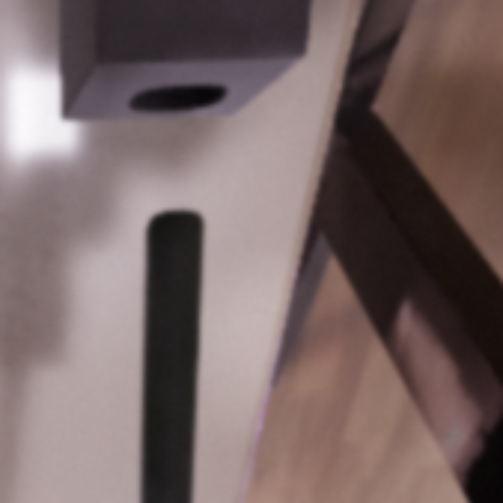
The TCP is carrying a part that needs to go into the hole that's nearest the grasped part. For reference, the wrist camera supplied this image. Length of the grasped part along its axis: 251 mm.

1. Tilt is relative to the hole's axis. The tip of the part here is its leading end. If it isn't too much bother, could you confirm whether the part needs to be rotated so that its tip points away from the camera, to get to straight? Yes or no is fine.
No

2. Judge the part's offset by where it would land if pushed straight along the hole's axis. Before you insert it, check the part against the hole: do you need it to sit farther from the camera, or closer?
Farther

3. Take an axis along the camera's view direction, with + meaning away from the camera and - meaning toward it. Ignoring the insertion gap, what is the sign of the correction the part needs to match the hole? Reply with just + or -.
+

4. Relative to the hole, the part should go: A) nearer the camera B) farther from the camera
B
